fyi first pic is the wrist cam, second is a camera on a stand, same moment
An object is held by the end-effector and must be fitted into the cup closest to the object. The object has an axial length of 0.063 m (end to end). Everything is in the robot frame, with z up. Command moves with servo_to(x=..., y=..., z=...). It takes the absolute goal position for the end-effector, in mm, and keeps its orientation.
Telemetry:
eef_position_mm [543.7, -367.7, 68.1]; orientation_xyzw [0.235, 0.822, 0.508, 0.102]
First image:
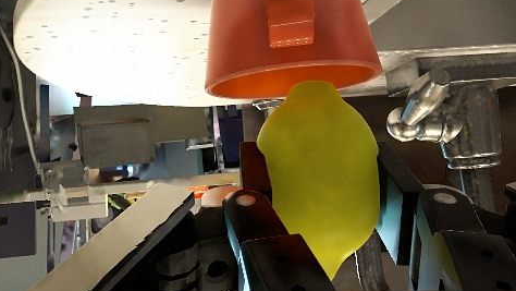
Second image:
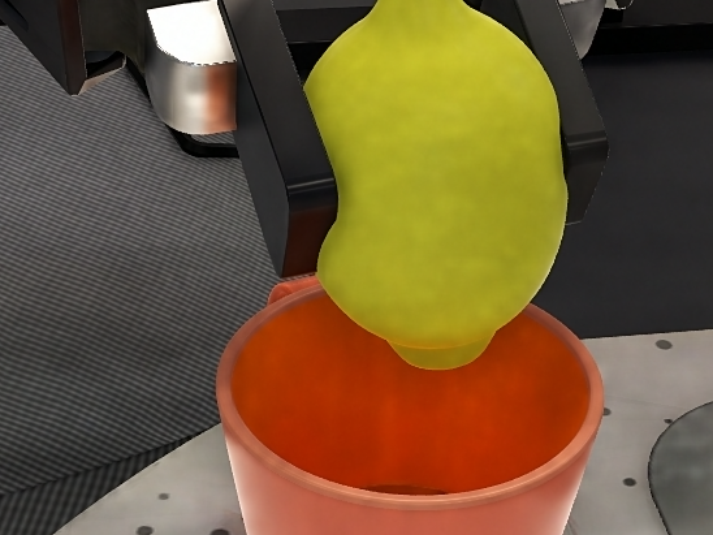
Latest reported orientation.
[0.235, 0.822, 0.508, 0.102]
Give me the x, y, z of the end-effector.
[543.7, -367.7, 68.1]
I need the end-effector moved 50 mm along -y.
servo_to(x=543.7, y=-417.7, z=68.1)
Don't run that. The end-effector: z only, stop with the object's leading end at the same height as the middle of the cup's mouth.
servo_to(x=543.7, y=-367.7, z=67.7)
